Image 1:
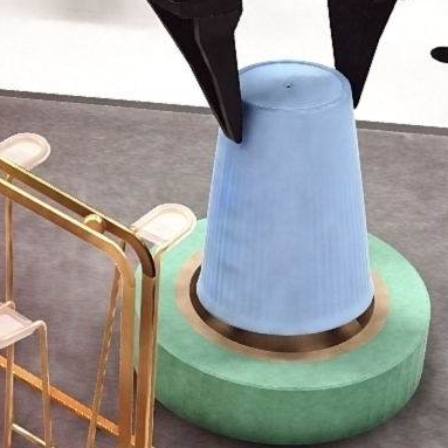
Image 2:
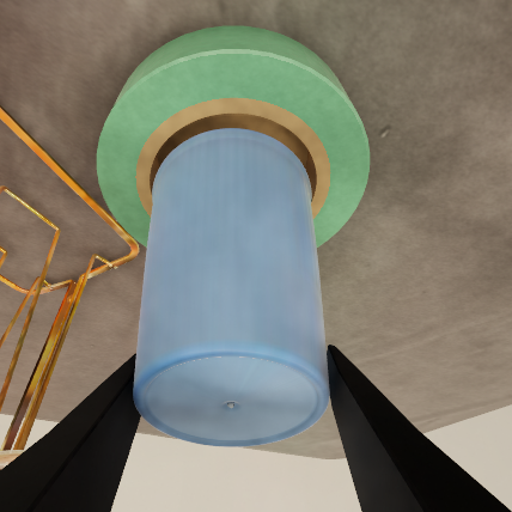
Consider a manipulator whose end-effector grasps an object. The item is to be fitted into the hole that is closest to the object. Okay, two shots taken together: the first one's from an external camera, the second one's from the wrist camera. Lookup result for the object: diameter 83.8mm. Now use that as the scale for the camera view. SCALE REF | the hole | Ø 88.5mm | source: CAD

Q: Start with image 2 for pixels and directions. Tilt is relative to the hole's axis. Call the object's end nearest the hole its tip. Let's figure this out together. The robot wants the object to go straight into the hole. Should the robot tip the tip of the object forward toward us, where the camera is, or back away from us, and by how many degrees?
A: Forward toward us, 7.6 degrees.
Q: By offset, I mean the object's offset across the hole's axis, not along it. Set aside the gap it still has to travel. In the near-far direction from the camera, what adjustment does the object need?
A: Move it nearer the camera.
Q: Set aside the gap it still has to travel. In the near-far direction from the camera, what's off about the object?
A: It's too far from the camera.
